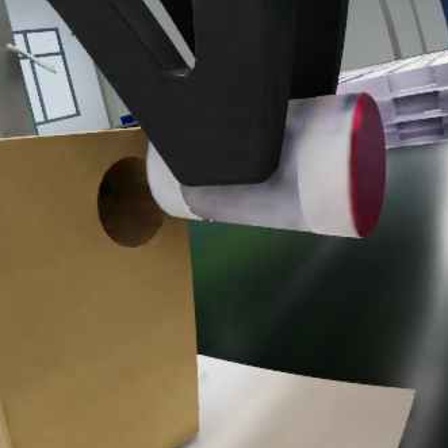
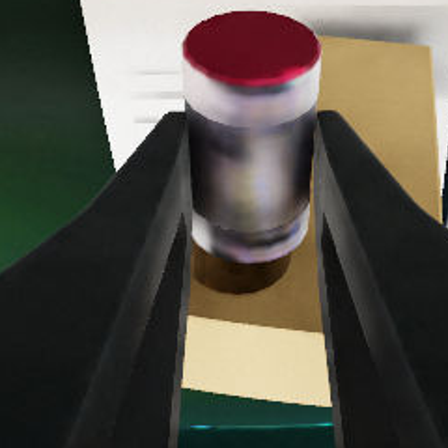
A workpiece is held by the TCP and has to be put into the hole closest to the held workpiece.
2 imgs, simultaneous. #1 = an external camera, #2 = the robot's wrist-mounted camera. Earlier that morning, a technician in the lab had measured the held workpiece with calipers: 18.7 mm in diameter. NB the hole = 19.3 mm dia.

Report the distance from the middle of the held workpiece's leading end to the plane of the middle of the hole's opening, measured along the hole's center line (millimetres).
17.2

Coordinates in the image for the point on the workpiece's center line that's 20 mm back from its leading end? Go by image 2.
[250, 123]

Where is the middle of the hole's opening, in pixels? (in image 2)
[236, 251]

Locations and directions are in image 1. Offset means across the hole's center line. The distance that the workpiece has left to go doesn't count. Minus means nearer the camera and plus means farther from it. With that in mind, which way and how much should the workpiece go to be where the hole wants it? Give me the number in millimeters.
+3.3 mm

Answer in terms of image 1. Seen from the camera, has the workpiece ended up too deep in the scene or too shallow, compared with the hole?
Too shallow

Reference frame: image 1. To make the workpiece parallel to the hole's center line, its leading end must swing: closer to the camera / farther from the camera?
Farther

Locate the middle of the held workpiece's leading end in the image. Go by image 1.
[181, 163]

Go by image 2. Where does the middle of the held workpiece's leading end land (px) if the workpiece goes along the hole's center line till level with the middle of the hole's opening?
[244, 285]

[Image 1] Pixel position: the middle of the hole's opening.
[134, 202]

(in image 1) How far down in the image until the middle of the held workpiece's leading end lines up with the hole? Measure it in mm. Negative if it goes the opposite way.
7.0

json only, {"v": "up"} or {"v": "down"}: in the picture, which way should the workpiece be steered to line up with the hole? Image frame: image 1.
{"v": "down"}

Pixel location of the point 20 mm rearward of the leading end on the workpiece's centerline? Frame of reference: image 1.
[283, 164]

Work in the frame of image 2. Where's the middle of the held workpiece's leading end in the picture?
[248, 222]

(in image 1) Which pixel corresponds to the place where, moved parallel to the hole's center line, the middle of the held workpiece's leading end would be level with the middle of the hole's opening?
[120, 169]

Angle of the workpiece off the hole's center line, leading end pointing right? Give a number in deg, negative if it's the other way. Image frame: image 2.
1
